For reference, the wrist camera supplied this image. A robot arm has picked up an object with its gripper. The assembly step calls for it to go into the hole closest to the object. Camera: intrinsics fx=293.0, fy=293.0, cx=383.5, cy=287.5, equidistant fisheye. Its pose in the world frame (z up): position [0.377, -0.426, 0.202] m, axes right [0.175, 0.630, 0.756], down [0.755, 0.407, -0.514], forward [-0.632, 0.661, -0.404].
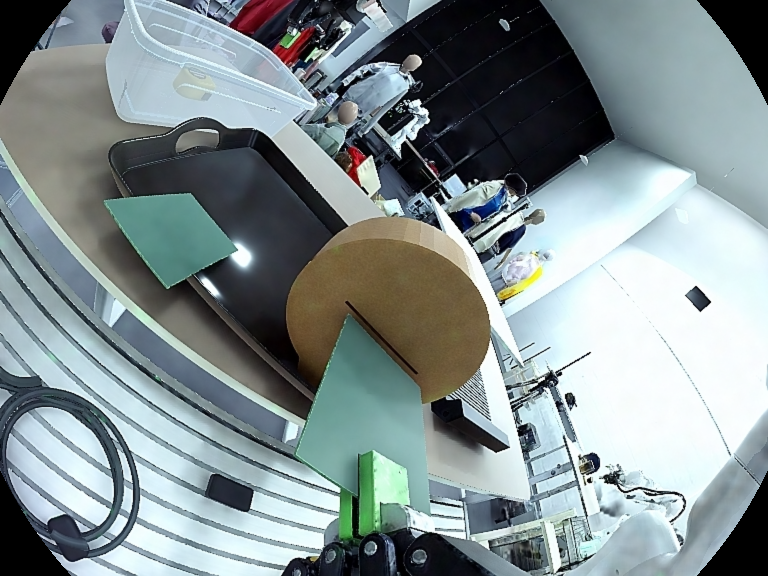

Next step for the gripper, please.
Tilt the object's back end 4° to the left and 11° further from the camera, pivoting on its leading end. Shift the object 3.5 mm to the left and 5.0 mm nearer to the camera. Then slide it straight in.

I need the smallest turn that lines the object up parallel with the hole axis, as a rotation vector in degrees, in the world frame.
[5, 9, 4]

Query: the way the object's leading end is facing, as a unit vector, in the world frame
[-0.83, 0.53, -0.19]

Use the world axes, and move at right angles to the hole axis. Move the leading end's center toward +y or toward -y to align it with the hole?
-y

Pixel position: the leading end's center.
(385, 353)

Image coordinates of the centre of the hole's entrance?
(383, 340)

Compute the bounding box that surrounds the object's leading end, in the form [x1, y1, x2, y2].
[347, 313, 420, 388]

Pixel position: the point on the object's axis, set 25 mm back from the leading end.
(384, 373)

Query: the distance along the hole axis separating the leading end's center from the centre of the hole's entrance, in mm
8.0 mm

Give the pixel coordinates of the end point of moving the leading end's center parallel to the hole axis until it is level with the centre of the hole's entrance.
(387, 346)

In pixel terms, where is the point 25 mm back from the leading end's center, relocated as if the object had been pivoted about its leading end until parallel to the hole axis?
(380, 378)

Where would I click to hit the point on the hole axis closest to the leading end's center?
(382, 347)
